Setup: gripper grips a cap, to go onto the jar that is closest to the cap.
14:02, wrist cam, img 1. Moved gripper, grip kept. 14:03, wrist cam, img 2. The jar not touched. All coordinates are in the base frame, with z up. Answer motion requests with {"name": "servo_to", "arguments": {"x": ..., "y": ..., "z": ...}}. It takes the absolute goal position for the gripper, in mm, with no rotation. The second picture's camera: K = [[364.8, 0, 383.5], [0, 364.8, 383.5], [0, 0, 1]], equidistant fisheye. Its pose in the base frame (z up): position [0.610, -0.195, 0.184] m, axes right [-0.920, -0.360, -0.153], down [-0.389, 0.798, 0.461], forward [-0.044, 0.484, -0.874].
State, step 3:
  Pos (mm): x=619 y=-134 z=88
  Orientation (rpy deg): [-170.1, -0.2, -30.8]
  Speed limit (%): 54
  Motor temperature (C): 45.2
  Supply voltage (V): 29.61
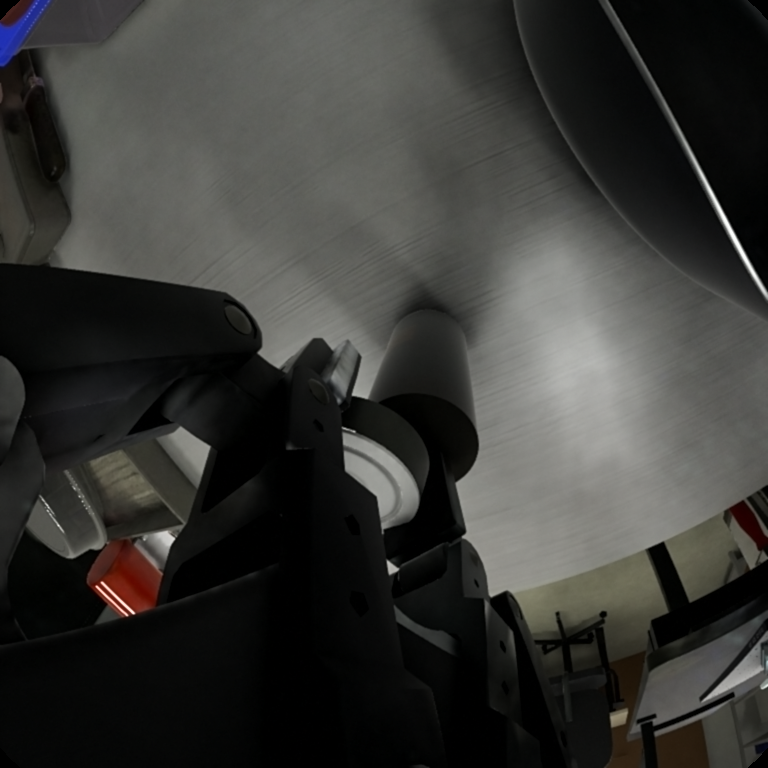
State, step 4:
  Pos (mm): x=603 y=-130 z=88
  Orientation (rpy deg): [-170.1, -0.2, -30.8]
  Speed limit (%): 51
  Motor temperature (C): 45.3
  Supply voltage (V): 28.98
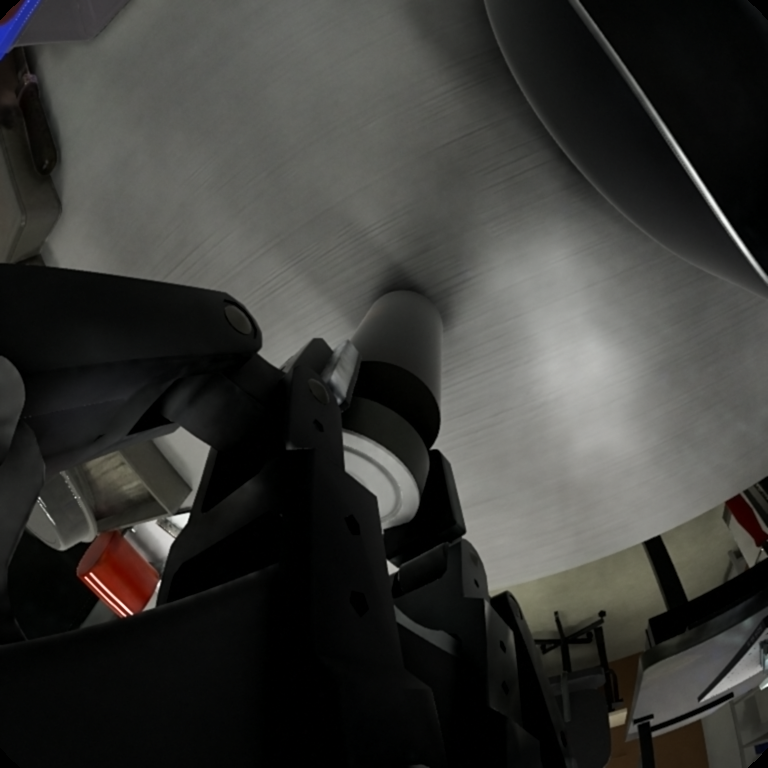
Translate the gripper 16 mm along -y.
{"name": "servo_to", "arguments": {"x": 603, "y": -146, "z": 88}}
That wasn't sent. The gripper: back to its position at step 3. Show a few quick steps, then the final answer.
Now at x=603 y=-130 z=88
Move by x=16 y=-4 z=0
x: 603 + 16 = 619
y: -130 - 4 = -134
z: 88 + 0 = 88
Answer: {"name": "servo_to", "arguments": {"x": 619, "y": -134, "z": 88}}
